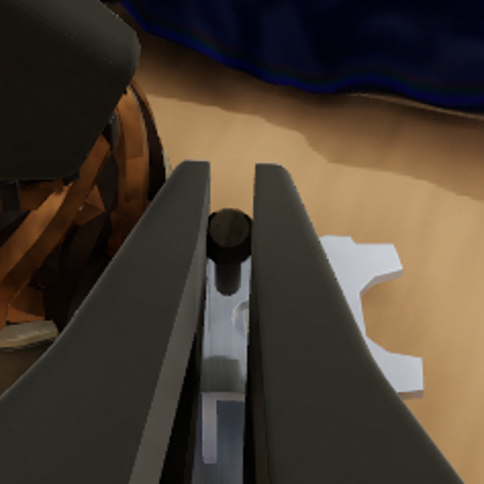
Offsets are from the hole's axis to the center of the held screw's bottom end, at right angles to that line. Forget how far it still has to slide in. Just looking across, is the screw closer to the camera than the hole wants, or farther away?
closer
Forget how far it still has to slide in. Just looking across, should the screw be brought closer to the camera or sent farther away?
farther away
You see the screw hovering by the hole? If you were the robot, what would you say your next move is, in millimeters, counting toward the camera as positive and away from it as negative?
-1.6 mm
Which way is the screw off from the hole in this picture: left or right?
left
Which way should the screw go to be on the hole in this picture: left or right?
right
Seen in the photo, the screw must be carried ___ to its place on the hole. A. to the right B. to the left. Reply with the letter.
A
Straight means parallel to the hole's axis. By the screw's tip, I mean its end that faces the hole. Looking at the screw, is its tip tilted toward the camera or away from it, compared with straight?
away
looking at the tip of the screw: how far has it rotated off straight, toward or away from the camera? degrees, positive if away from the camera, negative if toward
+5°
